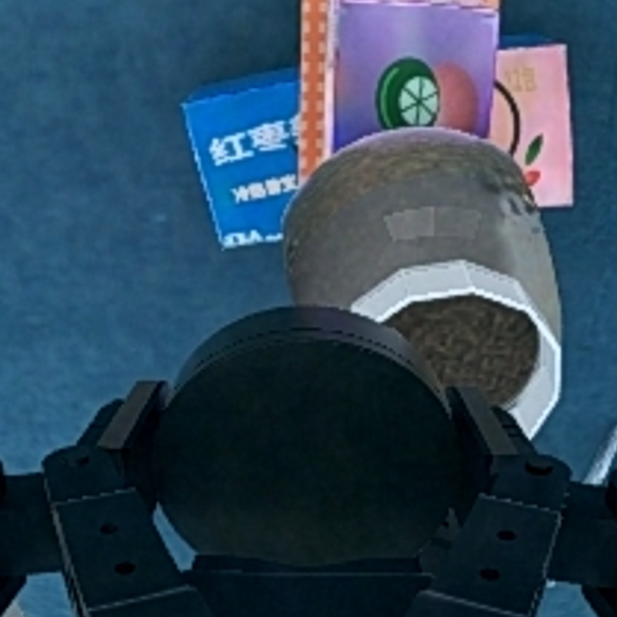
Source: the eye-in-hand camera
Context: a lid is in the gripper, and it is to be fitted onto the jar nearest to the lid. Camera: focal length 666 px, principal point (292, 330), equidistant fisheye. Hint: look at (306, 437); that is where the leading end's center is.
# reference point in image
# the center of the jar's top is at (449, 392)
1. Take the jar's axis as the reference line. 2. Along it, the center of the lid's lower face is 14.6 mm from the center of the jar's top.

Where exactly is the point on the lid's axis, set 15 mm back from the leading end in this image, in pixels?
(305, 477)

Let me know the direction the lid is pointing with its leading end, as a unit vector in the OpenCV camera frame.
[0.03, -0.40, 0.92]

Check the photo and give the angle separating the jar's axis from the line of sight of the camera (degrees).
39°

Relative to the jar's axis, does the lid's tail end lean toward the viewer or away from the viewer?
Toward

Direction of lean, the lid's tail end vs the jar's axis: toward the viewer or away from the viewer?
Toward

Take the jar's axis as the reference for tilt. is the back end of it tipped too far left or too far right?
right

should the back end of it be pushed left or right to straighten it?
left

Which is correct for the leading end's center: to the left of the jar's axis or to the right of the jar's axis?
Left

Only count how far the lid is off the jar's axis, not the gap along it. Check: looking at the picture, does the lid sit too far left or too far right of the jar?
Too far left

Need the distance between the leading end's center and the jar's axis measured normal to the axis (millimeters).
35 mm
